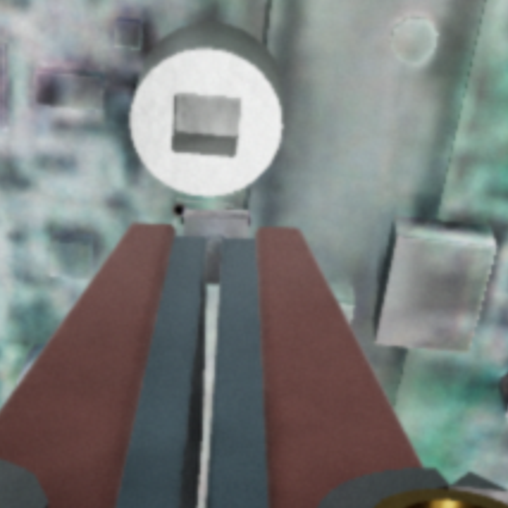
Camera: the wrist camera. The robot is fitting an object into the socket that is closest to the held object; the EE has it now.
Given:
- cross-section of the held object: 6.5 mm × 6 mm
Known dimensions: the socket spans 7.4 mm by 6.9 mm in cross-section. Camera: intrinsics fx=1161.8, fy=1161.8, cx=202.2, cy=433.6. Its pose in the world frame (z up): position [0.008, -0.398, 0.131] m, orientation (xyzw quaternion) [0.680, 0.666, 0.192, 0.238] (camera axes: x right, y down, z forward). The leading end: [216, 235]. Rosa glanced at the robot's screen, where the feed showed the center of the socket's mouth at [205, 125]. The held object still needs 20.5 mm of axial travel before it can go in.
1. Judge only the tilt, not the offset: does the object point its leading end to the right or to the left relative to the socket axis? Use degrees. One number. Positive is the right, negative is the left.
0
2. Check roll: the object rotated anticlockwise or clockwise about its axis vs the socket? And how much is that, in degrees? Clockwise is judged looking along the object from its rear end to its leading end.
anticlockwise, 4 deg
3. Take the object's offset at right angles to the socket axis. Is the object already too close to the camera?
No
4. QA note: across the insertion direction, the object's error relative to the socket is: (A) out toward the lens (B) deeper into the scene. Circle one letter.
B
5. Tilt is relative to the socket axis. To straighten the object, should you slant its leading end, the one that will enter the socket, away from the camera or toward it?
toward
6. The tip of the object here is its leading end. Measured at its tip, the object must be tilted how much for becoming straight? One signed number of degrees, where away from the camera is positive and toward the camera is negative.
-10°
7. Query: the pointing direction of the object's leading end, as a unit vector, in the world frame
[0.16, -0.03, -0.99]
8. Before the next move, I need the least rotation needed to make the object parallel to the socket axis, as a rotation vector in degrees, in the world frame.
[2, 9, 0]
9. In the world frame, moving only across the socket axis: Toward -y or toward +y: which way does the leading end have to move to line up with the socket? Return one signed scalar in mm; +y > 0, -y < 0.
-2.0
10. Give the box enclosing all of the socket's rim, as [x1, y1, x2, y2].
[171, 92, 241, 157]
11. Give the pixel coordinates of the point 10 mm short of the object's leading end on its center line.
[214, 266]
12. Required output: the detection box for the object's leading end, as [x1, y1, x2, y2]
[183, 208, 250, 261]
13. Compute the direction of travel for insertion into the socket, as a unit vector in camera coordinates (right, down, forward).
[0.06, -0.58, 0.81]
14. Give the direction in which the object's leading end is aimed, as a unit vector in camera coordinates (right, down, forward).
[0.03, -0.44, 0.90]
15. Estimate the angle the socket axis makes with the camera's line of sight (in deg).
21 deg
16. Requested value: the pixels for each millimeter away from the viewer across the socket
8.7
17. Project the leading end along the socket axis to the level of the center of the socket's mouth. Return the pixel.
[224, 155]
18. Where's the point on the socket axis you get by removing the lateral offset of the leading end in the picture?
[194, 202]
